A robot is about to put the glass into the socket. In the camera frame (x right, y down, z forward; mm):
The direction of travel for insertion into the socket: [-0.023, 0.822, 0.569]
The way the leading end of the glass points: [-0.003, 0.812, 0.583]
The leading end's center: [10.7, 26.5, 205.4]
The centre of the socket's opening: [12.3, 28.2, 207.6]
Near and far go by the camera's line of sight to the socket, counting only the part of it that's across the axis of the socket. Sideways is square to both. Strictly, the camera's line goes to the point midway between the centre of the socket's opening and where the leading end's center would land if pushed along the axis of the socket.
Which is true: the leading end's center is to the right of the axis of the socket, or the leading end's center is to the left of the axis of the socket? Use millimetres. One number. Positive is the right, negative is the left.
-1.6
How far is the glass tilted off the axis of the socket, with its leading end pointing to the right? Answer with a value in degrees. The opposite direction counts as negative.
1
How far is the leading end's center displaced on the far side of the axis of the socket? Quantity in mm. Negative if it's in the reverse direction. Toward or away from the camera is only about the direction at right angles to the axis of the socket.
-1.1
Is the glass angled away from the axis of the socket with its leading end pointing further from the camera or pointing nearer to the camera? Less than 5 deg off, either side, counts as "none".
none
